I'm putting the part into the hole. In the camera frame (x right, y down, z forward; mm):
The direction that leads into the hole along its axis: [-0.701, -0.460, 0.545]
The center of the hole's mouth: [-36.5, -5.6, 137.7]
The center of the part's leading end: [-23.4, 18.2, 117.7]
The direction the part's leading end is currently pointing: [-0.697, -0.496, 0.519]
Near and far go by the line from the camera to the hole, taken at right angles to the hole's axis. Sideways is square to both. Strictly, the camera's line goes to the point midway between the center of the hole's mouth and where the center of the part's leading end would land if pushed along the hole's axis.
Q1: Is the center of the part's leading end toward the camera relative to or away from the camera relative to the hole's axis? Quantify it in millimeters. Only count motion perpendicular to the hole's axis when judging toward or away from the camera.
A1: Toward, 1 mm

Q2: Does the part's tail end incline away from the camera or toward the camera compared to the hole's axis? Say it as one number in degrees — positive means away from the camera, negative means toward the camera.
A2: 2

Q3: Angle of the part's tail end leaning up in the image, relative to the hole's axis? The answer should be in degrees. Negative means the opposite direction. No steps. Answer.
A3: -1

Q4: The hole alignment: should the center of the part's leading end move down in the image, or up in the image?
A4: Up
